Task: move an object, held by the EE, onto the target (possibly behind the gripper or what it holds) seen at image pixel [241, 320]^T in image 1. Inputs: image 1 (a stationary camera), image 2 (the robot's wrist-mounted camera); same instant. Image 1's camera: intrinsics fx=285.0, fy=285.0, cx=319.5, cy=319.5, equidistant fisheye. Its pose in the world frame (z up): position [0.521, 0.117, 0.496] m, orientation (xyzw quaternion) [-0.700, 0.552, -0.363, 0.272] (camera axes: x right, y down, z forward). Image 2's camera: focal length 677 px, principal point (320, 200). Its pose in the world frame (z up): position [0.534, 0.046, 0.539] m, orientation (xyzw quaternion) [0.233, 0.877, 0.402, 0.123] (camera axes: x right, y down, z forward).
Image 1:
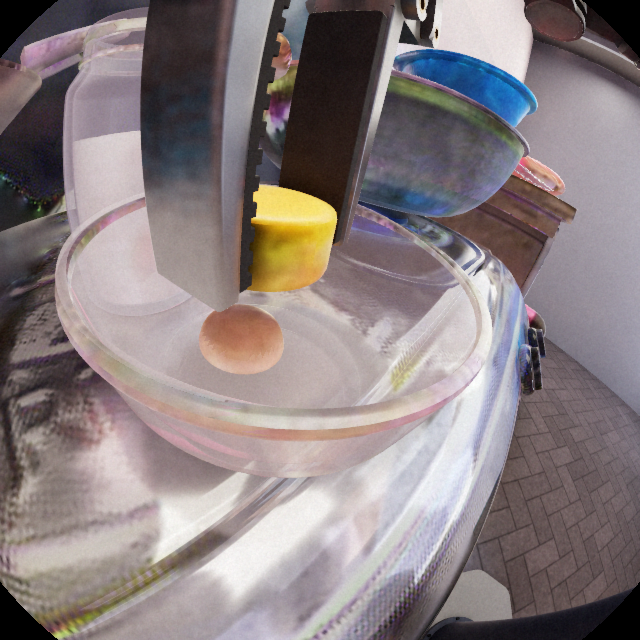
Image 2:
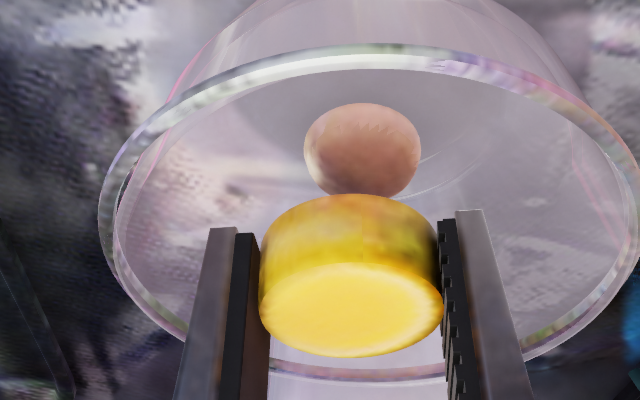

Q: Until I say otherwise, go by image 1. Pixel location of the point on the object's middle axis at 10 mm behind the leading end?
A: (267, 217)
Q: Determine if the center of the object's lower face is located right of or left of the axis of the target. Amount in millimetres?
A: Right, 3.6 mm
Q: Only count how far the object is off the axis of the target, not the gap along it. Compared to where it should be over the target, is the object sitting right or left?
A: right
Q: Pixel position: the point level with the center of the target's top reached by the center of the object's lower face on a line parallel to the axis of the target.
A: (254, 320)
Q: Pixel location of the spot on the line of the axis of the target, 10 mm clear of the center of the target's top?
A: (243, 289)
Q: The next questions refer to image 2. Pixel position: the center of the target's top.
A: (363, 177)
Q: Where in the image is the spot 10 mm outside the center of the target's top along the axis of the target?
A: (364, 216)
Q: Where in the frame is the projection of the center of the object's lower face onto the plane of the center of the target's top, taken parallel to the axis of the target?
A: (349, 170)
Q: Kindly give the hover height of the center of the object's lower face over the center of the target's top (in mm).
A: 19.2 mm
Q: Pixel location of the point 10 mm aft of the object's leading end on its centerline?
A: (349, 294)
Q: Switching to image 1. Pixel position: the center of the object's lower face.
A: (261, 256)
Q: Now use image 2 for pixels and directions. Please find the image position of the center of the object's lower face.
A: (349, 248)
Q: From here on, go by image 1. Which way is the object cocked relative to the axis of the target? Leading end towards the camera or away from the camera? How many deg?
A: 0°
